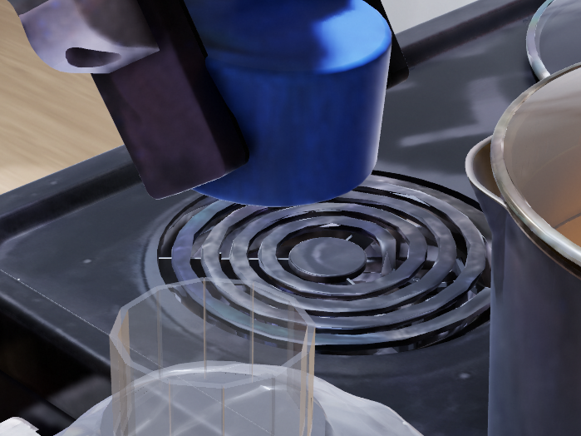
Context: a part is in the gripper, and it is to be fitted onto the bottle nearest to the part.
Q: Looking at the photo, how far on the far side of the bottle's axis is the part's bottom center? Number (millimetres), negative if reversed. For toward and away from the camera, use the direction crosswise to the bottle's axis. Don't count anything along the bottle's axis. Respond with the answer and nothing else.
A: 26.2

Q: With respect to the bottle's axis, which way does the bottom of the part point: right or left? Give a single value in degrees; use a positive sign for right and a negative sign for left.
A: -3

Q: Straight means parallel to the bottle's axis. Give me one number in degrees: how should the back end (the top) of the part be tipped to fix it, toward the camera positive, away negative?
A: -2°

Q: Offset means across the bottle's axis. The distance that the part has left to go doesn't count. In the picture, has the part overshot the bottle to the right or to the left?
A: It has overshot to the right.

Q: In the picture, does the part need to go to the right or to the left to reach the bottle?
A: It needs to go to the left.
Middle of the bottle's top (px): (213, 329)
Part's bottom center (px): (263, 151)
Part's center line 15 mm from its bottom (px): (268, 78)
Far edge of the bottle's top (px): (214, 276)
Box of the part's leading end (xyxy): [149, 99, 375, 210]
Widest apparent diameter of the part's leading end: 228 px
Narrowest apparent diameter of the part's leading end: 110 px
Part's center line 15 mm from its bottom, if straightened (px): (263, 76)
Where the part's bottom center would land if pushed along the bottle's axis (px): (262, 255)
